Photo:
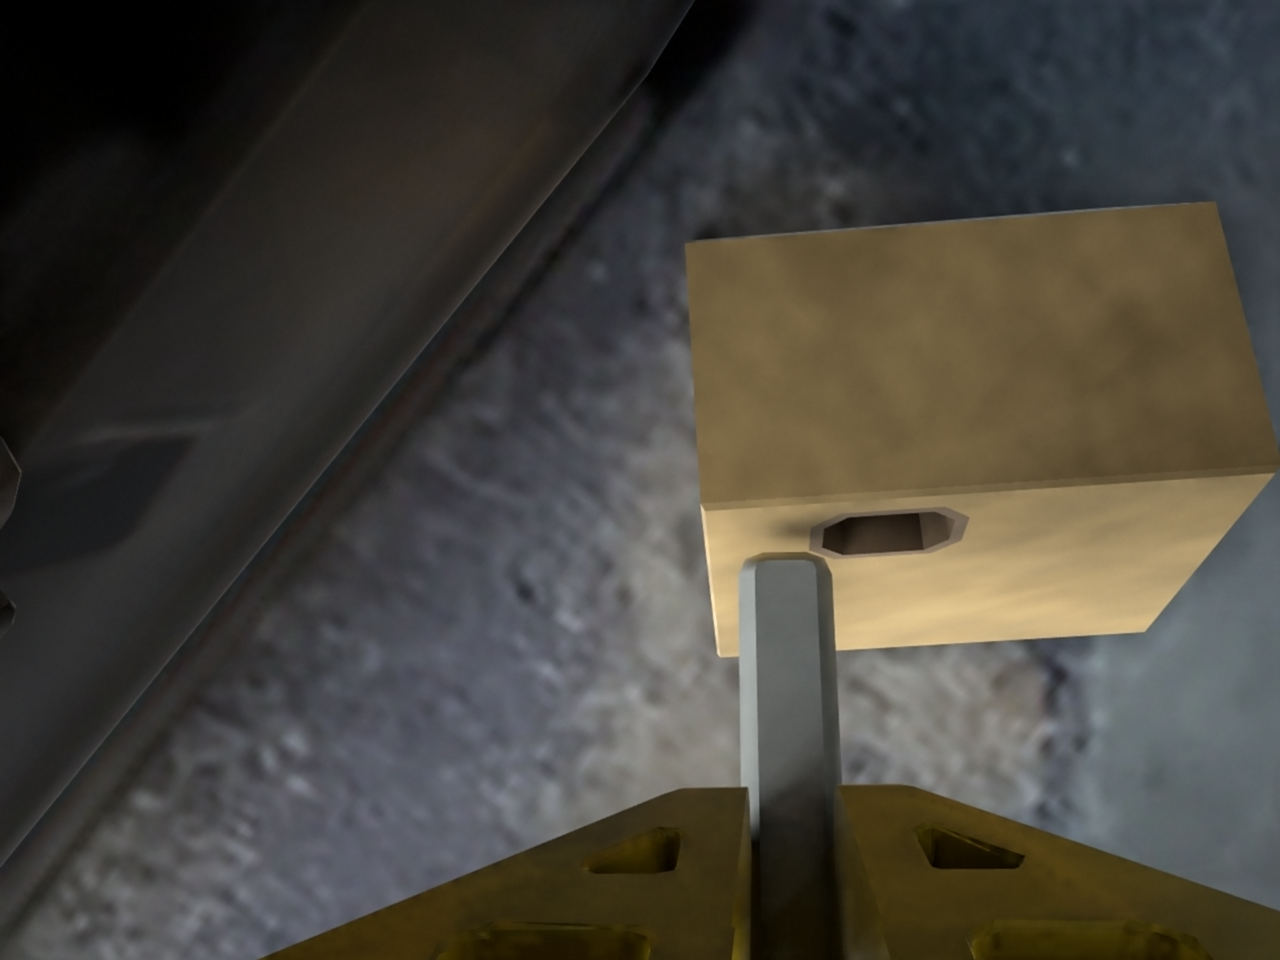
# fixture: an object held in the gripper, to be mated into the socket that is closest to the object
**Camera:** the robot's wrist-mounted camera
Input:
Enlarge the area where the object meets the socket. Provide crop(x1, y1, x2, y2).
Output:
crop(440, 280, 1120, 960)
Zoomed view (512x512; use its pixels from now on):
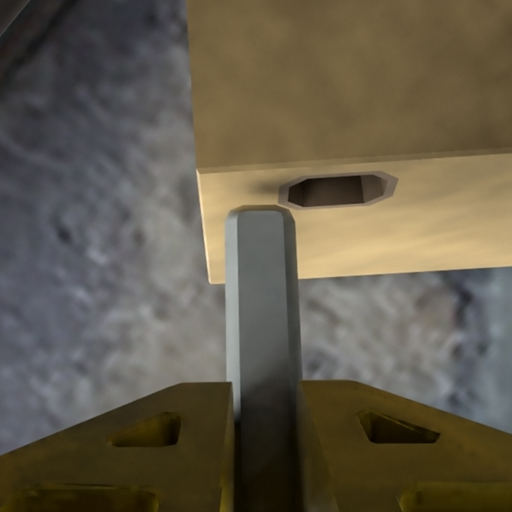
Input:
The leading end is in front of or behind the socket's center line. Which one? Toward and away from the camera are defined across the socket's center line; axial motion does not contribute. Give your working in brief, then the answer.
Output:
Leading end at (259, 210), socket at (336, 191)
Gap along the axis ≈ 2.5 mm
Pushed straight in, it lands at (257, 188)
Its miss has a component of 10.6 px toward the viewer
Scale that way ≈ 3.46 px/mm
Offset = 10.6 / 3.46 = 3.1 mm
Answer: in front
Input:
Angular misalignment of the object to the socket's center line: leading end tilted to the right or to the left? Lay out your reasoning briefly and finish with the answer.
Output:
Leading end at (259, 210)
20 mm back along its center line: (265, 401)
If it were straight, that would be at (275, 404)
The difference has a component of 9.9 px to the left
At about 10.49 px/mm, that's 9.9 / 10.49 = 0.9 mm
Its back end leans asin(0.9 / 20) = 3° that way, so its leading end points to the right
Answer: right
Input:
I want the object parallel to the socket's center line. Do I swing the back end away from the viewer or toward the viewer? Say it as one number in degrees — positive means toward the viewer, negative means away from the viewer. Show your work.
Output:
If it were straight, the object would be seen about 69° from end-on
It's seen about 66° from end-on
Its back end leans 69 - 66 = 3° toward the viewer, so its leading end points away from the viewer
Answer: -3
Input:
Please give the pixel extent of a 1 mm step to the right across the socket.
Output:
9.5
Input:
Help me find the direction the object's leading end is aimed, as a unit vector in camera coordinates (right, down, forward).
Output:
[0.02, -0.88, 0.47]
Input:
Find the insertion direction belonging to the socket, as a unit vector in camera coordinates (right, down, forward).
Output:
[-0.04, -0.91, 0.41]
